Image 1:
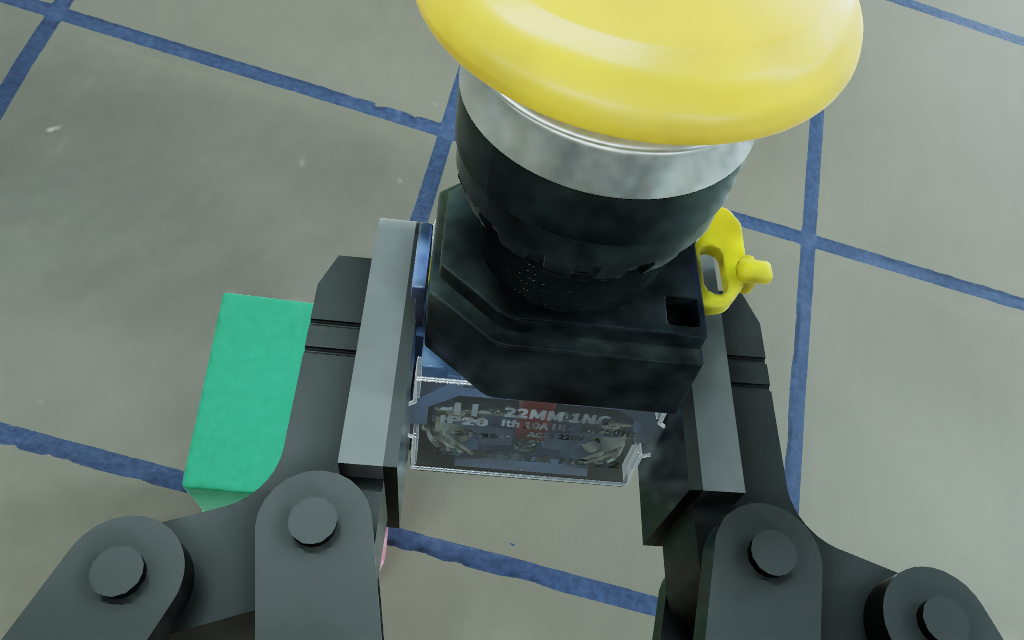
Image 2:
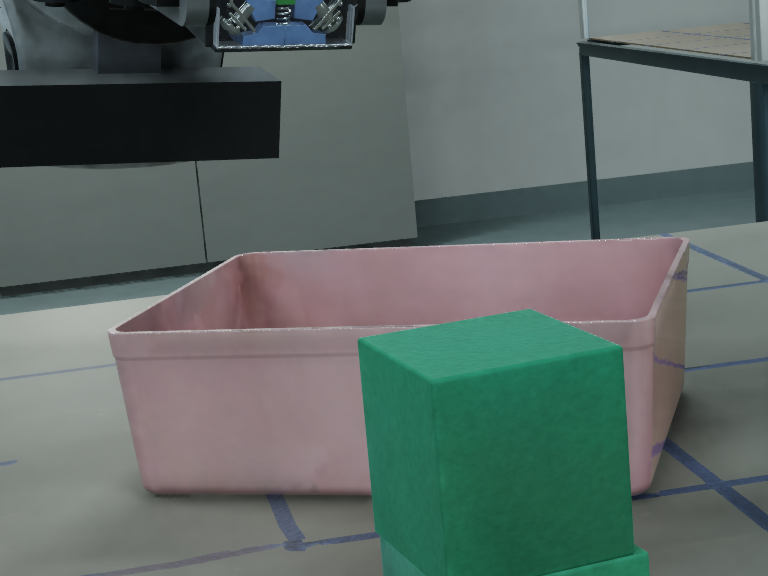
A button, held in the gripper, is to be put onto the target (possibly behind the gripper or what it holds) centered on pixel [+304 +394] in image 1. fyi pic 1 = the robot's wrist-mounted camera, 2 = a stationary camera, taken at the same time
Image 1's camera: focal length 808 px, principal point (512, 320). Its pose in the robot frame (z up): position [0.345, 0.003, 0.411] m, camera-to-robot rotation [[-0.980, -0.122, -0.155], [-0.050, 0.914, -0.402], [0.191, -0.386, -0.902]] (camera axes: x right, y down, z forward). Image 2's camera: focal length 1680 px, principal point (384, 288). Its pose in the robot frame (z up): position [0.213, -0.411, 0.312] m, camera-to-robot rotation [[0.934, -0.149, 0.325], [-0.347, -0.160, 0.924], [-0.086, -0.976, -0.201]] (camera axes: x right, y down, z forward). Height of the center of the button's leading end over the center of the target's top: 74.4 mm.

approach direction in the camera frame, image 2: [0.09, 0.98, 0.20]
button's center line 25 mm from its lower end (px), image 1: (546, 305)
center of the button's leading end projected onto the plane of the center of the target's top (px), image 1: (458, 494)
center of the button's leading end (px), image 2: (269, 36)
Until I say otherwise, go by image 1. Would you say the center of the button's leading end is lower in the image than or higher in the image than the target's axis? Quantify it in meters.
0.0225 m lower
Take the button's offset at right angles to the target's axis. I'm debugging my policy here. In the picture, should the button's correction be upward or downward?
Upward
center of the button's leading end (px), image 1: (521, 402)
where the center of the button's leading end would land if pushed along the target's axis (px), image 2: (300, 351)
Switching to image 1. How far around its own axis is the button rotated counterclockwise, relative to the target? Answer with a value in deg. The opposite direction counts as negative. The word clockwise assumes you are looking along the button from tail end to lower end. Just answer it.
-1
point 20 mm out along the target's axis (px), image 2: (478, 257)
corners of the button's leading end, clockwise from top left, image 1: (416, 322), (627, 343), (637, 490), (398, 471)
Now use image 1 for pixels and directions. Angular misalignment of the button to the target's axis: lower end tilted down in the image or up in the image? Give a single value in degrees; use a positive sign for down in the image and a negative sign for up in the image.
13
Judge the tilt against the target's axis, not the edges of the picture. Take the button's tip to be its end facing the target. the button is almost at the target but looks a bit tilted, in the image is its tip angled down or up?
its tip is angled down.
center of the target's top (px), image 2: (485, 341)
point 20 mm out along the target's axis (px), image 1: (300, 366)
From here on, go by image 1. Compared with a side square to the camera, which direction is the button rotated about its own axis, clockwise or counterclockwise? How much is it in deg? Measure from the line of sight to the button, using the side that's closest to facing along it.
11 degrees counterclockwise
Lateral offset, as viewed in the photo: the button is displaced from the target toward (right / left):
Right
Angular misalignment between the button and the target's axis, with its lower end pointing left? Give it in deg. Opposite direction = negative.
-4
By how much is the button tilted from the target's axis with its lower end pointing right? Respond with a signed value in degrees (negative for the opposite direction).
4
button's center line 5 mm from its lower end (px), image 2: (269, 15)
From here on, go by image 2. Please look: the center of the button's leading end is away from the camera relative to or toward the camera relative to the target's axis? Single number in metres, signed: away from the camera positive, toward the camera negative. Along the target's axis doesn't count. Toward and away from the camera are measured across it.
0.0064
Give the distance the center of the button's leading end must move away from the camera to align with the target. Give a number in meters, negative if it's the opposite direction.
-0.0064
